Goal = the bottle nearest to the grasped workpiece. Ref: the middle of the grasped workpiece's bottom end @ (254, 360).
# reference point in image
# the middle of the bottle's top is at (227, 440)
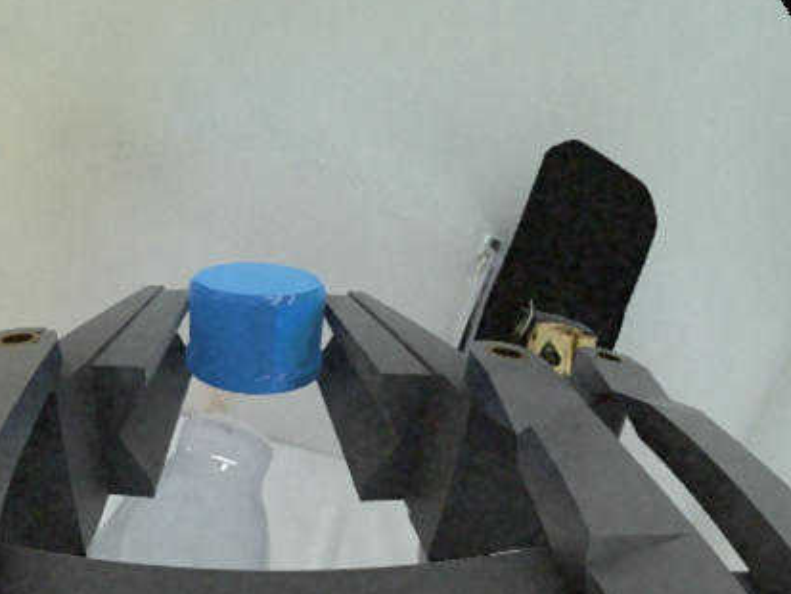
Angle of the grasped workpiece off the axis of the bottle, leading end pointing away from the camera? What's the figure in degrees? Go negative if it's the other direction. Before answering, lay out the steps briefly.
If it were straight, the grasped workpiece would be seen about 66° from end-on
It's seen about 64° from end-on
Its tail end leans 66 - 64 = 2° closer to the camera, so its leading end points farther from the camera
Answer: 2
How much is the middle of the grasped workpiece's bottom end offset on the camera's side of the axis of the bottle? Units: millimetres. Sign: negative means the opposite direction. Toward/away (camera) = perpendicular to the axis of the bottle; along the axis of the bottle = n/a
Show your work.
Leading end at (254, 360), bottle at (227, 440)
Gap along the axis ≈ 24.7 mm
Pushed straight on, it lands at (226, 441)
Its miss has a component of 1.2 px closer to the camera
Scale that way ≈ 2.1 px/mm
Offset = 1.2 / 2.1 = 0.6 mm
Answer: 0.6
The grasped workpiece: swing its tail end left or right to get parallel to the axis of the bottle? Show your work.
Leading end at (254, 360)
20 mm back along its center line: (257, 280)
If it were straight, that would be at (280, 284)
The difference has a component of 22.3 px left
At about 4.44 px/mm, that's 22.3 / 4.44 = 5.0 mm
Its tail end leans asin(5.0 / 20) = 14° that way, so its leading end points right
Answer: right
